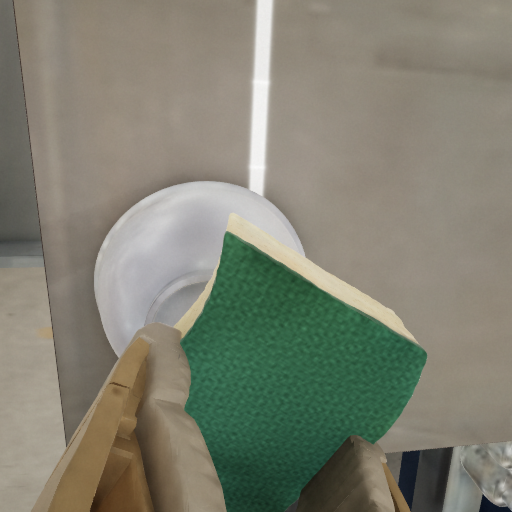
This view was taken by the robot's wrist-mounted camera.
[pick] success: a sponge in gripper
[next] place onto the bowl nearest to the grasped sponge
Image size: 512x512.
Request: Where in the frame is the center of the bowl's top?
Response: (209, 336)
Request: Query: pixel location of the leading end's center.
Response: (243, 377)
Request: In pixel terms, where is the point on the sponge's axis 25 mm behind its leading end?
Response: (241, 424)
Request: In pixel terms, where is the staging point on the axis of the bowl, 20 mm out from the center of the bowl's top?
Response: (211, 357)
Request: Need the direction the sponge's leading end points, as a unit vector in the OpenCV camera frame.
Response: [0.00, -0.33, 0.94]
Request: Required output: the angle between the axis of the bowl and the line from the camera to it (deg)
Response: 26°
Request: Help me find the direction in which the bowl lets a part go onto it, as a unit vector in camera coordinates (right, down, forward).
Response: [-0.14, -0.25, 0.96]
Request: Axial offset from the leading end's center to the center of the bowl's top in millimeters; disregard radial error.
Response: 31.3 mm
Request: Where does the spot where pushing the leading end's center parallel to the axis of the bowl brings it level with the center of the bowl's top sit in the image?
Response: (235, 341)
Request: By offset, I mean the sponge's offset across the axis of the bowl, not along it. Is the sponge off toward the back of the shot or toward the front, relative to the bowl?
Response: Toward the back
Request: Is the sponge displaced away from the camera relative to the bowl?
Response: Yes
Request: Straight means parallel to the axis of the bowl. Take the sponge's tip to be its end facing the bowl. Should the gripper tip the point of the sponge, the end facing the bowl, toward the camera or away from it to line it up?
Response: Away from it
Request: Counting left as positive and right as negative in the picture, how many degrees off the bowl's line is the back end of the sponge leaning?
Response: 9°
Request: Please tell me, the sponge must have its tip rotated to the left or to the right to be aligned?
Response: To the left.
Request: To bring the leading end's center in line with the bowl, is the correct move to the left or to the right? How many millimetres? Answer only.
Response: left, 11.4 mm
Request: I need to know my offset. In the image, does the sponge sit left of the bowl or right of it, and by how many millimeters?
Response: Right of it, 11.4 mm
